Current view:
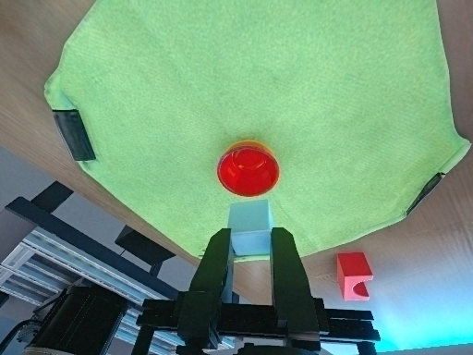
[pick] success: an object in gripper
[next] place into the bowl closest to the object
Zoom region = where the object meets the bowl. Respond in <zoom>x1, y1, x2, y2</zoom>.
<zoom>210, 110, 350, 250</zoom>
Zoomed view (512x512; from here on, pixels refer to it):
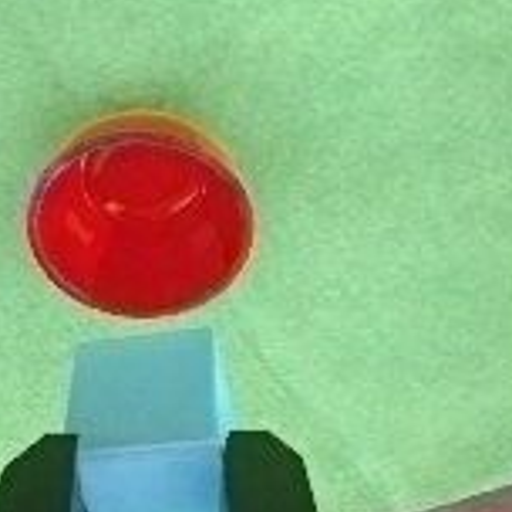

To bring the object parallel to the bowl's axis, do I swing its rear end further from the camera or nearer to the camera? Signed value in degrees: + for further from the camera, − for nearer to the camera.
-4

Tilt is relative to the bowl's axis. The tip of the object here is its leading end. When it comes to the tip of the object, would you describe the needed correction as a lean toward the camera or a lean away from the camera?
Away

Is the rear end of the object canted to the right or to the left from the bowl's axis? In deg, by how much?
Right, 1 deg

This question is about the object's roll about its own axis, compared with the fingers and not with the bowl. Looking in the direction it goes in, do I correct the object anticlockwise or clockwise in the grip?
clockwise

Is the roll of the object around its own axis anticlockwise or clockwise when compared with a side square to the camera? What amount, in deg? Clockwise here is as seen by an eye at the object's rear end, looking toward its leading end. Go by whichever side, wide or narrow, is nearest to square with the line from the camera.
Anticlockwise, 13 deg

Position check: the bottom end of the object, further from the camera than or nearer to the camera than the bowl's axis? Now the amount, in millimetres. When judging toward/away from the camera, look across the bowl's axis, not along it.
Further, 8 mm
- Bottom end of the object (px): (155, 376)
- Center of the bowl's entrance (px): (138, 234)
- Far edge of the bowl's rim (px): (134, 311)
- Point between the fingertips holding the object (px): (154, 463)
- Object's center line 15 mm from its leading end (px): (154, 447)
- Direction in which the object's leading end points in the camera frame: [0.08, -0.65, 0.75]
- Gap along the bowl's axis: 32 mm
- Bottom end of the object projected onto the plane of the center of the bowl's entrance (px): (161, 266)
